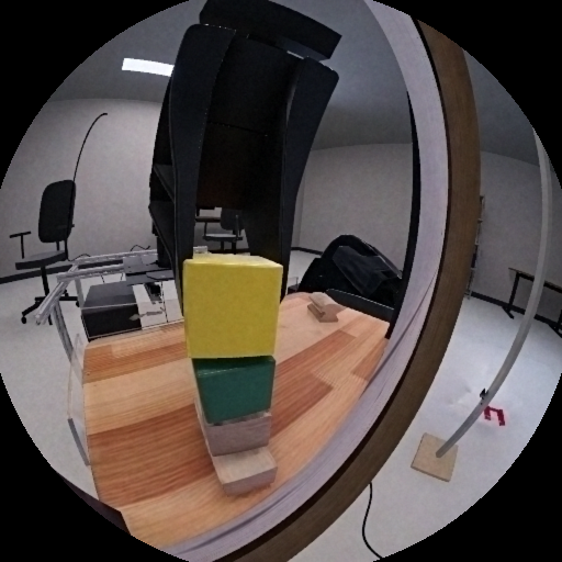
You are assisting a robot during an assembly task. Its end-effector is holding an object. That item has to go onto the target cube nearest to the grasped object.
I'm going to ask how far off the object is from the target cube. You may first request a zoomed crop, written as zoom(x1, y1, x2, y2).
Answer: zoom(130, 240, 320, 430)
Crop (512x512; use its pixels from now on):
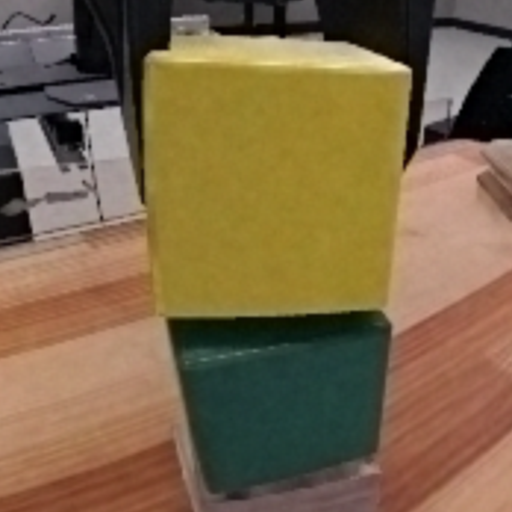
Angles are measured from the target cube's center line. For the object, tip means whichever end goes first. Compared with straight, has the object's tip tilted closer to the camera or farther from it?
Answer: Closer to the camera.
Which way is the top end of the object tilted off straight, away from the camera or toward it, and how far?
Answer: Away from the camera, 5 degrees
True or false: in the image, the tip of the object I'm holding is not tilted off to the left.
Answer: False
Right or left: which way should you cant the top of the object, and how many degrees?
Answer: Left, 2 degrees
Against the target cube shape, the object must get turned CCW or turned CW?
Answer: CCW
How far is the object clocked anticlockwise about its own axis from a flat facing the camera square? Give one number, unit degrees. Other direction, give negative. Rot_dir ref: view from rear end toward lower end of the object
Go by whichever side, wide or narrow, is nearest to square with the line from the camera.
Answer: +6
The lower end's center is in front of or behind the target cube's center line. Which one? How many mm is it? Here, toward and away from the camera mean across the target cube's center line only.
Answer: Behind, 0.5 mm
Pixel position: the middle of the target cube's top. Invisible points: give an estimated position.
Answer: (260, 281)
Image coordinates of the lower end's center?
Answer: (262, 262)
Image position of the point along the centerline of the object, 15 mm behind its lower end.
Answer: (264, 159)
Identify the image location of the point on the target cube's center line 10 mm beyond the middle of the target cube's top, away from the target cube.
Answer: (258, 219)
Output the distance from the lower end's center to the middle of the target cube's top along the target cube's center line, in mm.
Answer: 2.9 mm
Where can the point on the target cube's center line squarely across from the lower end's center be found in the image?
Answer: (260, 264)
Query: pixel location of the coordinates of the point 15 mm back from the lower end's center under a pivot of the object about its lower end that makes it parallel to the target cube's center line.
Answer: (260, 163)
